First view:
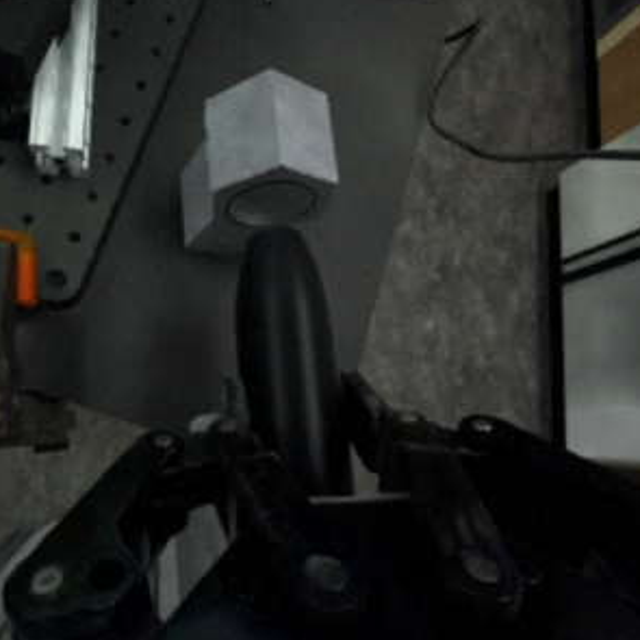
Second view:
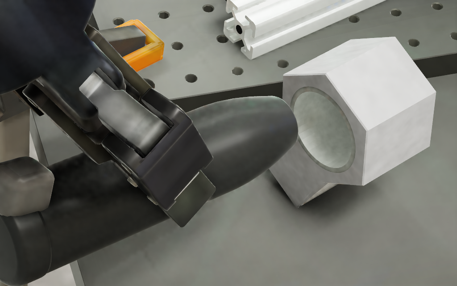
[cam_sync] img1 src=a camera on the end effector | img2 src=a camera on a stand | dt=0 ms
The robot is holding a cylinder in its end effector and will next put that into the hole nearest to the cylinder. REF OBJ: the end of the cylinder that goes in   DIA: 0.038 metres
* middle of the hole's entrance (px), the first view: (270, 206)
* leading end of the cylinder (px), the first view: (274, 239)
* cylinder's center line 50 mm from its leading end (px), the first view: (285, 351)
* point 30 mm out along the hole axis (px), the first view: (277, 266)
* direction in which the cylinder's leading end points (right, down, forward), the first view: [-0.06, -0.96, 0.27]
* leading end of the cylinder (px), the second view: (281, 121)
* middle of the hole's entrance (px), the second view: (322, 130)
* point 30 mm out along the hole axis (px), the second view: (274, 156)
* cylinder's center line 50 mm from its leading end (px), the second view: (194, 157)
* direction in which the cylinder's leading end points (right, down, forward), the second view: [0.76, -0.32, 0.56]
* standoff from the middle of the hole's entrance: 23 mm
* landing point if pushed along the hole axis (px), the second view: (319, 101)
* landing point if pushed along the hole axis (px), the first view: (268, 189)
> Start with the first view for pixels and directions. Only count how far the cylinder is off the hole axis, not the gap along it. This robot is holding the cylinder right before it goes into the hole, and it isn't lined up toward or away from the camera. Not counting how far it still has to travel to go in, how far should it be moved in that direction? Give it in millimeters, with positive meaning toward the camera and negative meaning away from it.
-15 mm
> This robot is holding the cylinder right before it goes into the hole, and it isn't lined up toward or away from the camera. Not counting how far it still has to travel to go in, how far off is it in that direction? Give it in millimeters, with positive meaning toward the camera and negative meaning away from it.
+15 mm
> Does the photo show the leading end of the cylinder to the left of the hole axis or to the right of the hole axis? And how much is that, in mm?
0 mm
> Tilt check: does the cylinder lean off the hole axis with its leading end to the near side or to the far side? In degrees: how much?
far side, 6°
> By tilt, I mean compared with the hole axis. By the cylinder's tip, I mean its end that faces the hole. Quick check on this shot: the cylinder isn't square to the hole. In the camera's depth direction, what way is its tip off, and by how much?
Away from the camera, 6°
